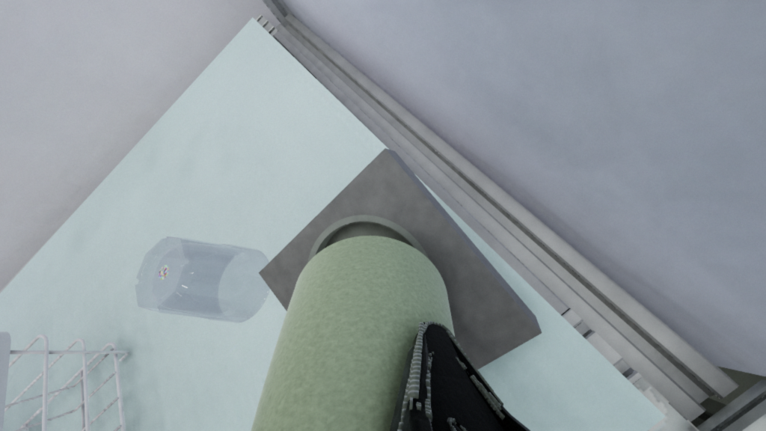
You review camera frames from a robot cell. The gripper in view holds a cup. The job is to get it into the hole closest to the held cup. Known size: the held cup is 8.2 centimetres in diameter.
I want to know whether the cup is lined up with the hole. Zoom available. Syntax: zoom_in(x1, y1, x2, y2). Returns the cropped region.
zoom_in(170, 91, 510, 431)
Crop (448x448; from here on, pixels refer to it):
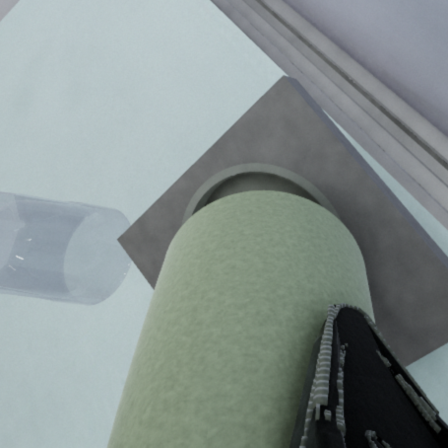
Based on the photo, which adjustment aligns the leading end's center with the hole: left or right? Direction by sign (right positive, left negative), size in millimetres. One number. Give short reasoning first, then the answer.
Leading end at (264, 285), hole at (259, 253)
Gap along the axis ≈ 34.2 mm
Pushed straight in, it lands at (289, 256)
Its miss has a component of 30.7 px right
Scale that way ≈ 1.93 px/mm
Offset = 30.7 / 1.93 = 15.9 mm
Answer: -15.9
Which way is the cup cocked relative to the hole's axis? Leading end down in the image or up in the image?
Up
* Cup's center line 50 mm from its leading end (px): (257, 388)
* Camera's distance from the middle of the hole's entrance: 20.1 cm
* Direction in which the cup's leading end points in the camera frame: [0.00, -0.28, 0.96]
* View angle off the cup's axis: 34°
